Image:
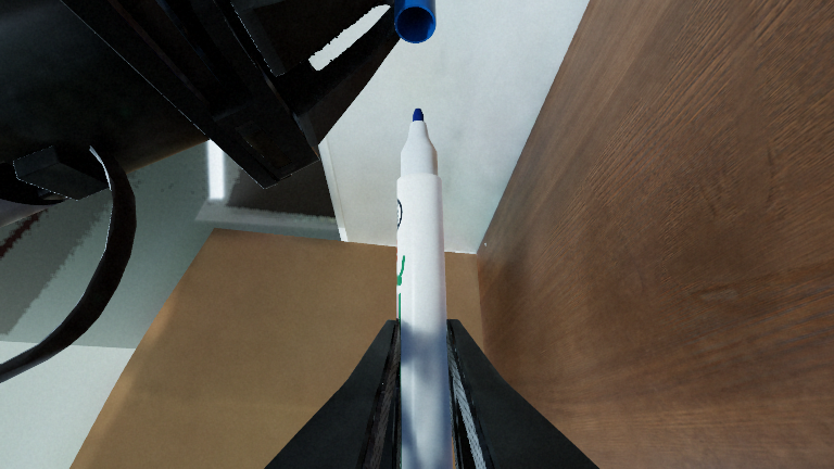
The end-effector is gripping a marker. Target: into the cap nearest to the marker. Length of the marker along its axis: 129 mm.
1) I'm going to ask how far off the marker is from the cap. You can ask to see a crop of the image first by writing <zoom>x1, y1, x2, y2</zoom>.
<zoom>270, 0, 540, 270</zoom>
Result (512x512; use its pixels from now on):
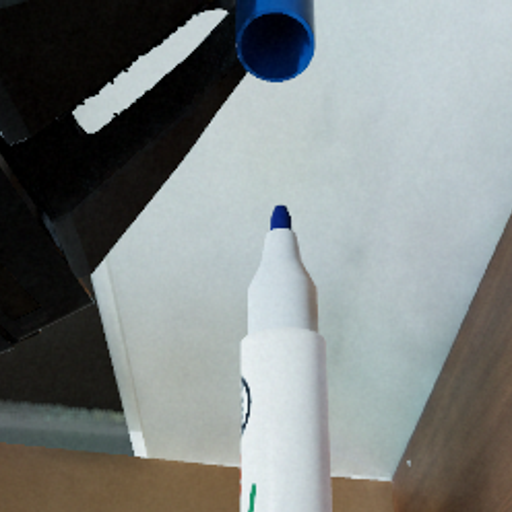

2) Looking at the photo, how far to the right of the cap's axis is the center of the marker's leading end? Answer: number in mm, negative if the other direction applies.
1

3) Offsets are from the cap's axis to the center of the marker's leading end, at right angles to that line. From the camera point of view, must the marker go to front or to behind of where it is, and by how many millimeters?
To front, 7 mm

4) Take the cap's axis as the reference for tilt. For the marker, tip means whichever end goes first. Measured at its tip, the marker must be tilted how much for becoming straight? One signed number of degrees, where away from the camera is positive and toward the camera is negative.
+6°

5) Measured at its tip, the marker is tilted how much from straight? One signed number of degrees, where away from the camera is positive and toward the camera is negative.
-6°

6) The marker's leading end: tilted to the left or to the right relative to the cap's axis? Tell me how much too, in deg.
left, 1°
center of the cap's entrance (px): [275, 47]
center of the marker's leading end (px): [280, 205]
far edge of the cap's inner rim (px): [275, 78]
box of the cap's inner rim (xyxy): [240, 12, 310, 78]
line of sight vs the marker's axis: 57°
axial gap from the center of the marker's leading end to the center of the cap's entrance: 30 mm
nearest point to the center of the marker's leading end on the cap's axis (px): [275, 177]
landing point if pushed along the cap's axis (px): [280, 81]
